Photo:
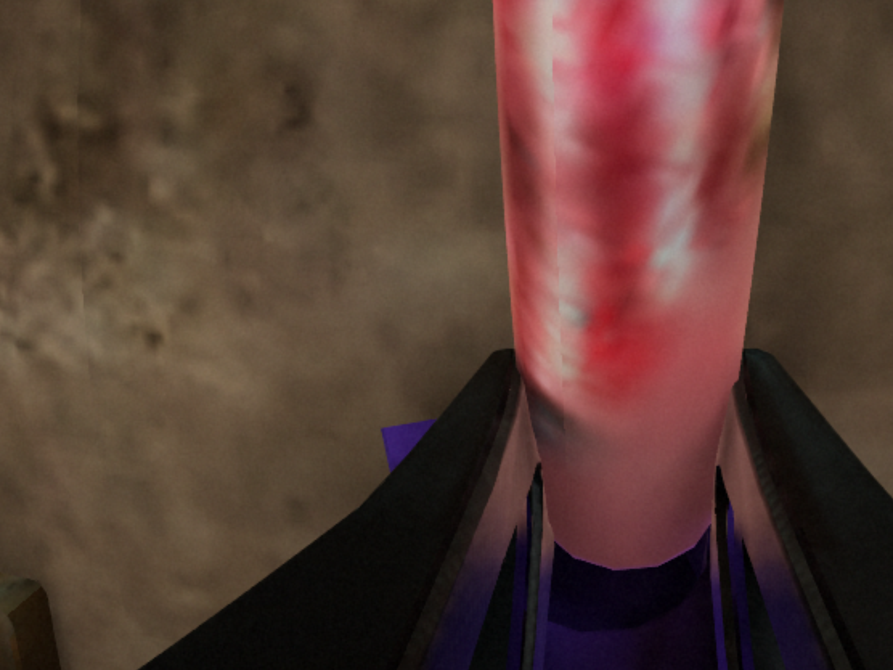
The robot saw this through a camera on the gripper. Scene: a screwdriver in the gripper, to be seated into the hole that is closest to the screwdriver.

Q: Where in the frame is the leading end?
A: [625, 502]

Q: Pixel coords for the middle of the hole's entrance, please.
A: [596, 536]

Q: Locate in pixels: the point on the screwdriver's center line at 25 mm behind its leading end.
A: [628, 359]

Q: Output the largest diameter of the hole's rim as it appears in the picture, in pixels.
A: 224

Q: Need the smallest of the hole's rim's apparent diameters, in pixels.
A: 176

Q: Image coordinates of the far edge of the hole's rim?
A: [601, 452]

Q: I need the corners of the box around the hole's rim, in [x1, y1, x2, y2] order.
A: [484, 454, 708, 630]

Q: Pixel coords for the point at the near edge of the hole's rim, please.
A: [592, 632]

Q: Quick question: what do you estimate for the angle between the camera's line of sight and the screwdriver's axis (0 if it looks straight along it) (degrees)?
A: 34.7

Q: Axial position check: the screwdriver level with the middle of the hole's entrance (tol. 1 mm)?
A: no

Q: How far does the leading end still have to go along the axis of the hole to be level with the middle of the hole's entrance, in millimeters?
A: 4.1 mm

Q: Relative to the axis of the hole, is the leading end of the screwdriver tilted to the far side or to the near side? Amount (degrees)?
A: 0.8° to the far side

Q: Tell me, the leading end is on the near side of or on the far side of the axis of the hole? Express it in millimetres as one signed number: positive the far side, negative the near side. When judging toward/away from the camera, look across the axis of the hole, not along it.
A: +2.4

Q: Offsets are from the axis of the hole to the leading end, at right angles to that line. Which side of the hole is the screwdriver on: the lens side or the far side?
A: the far side

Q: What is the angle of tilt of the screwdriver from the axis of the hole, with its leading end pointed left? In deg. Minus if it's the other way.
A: -1.0

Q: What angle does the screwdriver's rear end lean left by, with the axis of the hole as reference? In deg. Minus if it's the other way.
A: +1.0
